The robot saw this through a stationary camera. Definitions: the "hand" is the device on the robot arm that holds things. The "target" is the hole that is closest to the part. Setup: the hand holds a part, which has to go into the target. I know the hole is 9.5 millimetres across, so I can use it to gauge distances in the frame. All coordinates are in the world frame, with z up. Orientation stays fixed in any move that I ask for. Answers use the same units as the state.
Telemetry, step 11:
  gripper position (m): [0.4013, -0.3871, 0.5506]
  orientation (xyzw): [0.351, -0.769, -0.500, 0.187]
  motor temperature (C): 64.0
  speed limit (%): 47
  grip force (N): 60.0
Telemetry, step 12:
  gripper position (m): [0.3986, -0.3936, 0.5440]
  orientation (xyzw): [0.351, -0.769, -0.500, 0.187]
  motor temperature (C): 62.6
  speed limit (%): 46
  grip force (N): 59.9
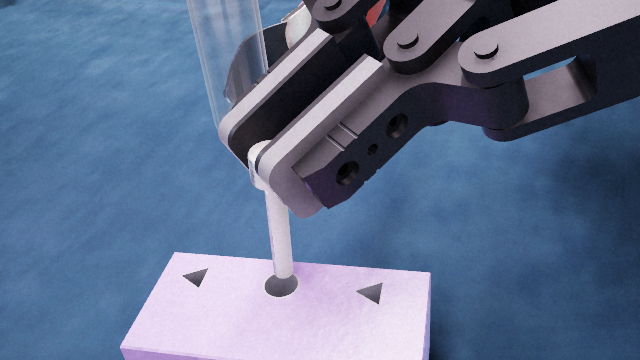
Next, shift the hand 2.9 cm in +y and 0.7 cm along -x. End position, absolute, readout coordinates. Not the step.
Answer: [0.3916, -0.3646, 0.5440]
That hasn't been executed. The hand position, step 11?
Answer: [0.4013, -0.3871, 0.5506]
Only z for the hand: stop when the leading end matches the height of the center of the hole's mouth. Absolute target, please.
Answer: [0.3986, -0.3936, 0.5431]
